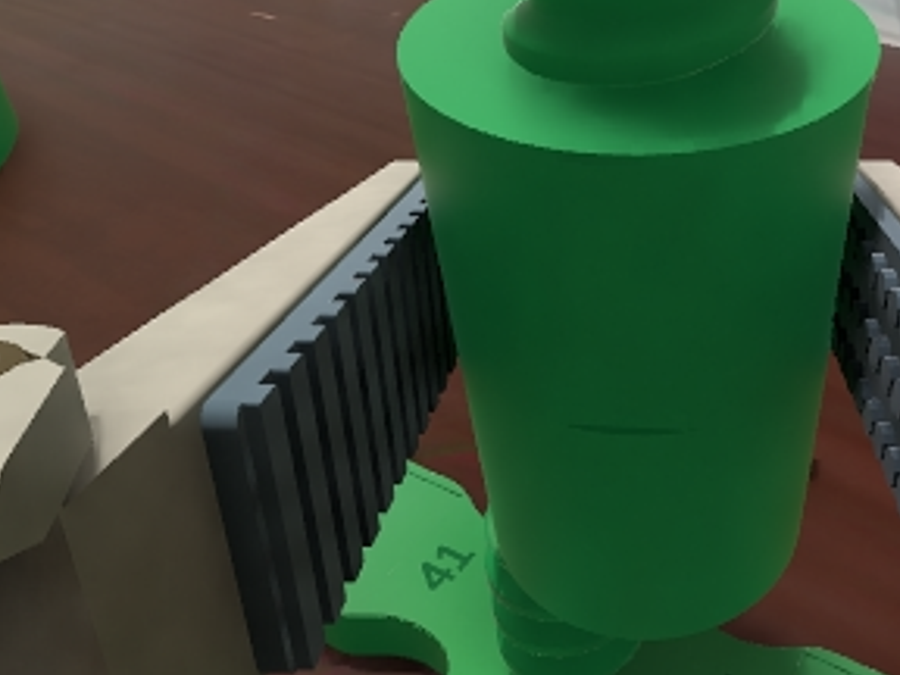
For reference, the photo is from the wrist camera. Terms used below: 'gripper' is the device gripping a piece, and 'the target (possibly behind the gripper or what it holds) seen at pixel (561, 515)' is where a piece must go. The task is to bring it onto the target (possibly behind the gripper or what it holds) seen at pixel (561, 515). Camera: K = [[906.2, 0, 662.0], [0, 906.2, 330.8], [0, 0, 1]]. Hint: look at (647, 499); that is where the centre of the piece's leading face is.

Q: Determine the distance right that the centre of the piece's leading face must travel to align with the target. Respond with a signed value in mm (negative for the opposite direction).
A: -12.0

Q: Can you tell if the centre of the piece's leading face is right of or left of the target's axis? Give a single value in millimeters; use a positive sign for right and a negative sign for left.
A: +12.0

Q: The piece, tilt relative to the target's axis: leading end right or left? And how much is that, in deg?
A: right, 1 degree

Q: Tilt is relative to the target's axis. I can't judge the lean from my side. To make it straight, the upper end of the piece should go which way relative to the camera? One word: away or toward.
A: away

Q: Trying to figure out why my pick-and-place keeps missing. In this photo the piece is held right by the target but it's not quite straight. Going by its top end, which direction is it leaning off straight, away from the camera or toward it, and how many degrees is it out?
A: Toward the camera, 5°

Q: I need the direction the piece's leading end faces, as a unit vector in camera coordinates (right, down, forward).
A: [0.00, 0.74, 0.67]

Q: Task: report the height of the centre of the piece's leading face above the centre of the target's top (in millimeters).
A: 2.9 mm

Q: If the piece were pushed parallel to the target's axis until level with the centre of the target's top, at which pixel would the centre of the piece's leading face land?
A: (647, 514)
